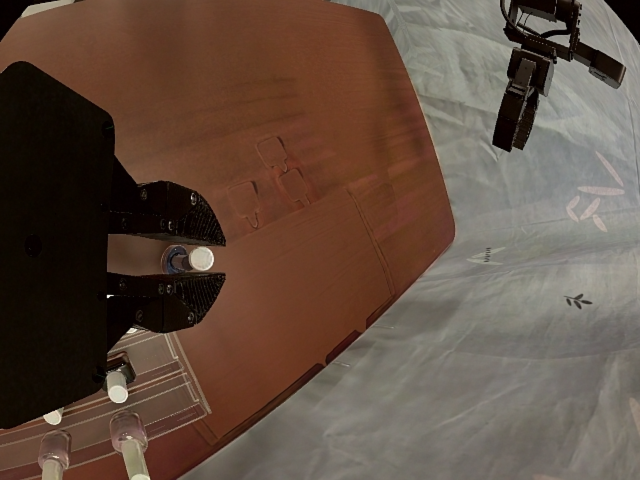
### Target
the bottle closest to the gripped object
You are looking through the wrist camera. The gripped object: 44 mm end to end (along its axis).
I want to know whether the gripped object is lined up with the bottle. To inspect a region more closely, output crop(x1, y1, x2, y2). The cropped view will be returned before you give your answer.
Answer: crop(150, 200, 250, 300)
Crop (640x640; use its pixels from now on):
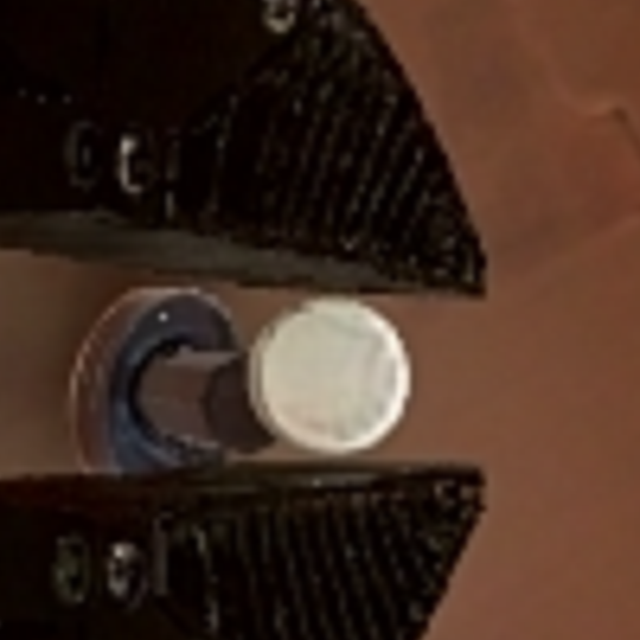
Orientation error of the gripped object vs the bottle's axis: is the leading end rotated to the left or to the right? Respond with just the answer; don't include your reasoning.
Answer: right
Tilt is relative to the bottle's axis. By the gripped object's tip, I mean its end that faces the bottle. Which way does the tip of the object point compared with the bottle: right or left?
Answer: Right
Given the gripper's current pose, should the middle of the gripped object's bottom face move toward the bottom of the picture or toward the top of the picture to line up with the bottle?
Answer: down
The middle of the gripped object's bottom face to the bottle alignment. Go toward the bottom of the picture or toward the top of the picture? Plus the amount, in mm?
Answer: down, 3.9 mm
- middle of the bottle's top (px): (248, 404)
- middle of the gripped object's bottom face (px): (320, 377)
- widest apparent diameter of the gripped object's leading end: 150 px
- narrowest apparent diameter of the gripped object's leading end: 144 px
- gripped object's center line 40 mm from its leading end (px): (331, 377)
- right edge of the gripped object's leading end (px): (392, 378)
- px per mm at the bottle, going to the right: 7.4
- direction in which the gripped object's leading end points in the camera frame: [-0.42, 0.06, 0.91]
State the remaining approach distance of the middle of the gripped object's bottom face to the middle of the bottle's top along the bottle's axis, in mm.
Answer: Unclear when looking along the axis: probably 6 to 32 mm. A side view would settle it.
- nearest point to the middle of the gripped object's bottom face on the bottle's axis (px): (300, 411)
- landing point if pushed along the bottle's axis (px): (266, 374)
